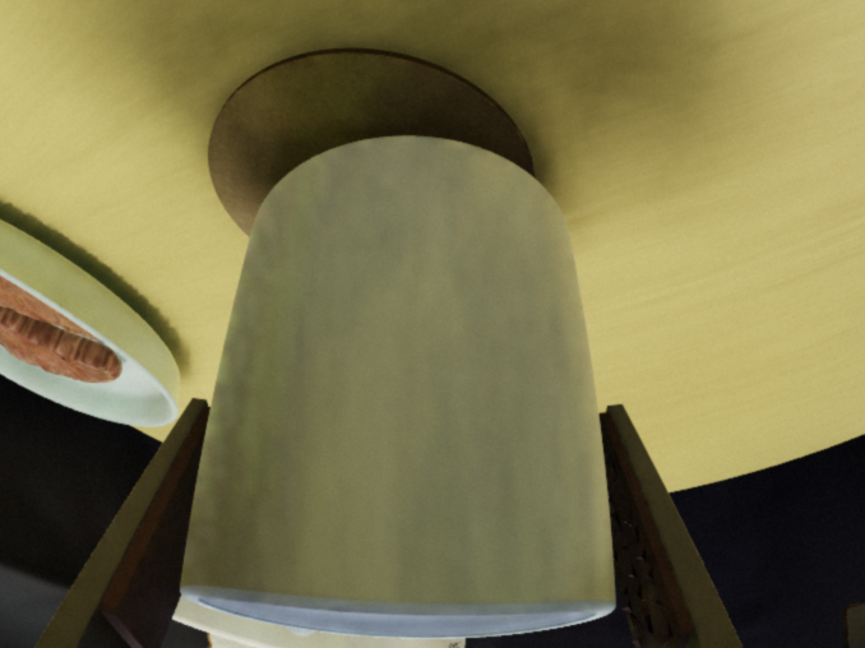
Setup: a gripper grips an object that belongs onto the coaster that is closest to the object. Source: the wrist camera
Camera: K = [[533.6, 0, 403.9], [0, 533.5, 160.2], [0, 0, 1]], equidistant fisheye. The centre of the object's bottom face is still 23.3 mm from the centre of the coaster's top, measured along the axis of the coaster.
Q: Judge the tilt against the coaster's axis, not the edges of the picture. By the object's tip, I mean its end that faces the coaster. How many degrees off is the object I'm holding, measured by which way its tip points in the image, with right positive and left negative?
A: -3°

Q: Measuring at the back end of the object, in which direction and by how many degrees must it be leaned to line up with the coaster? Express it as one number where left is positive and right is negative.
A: +3°

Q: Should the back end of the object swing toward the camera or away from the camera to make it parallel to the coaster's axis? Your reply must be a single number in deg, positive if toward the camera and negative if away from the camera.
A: -7

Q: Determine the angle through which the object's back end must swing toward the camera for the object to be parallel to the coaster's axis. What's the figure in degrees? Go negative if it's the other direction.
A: -7
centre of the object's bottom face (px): [410, 265]
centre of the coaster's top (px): [366, 197]
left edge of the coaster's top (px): [208, 172]
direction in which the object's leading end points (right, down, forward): [0.03, -0.59, 0.81]
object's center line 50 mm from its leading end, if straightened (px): [390, 445]
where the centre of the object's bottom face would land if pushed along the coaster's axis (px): [416, 202]
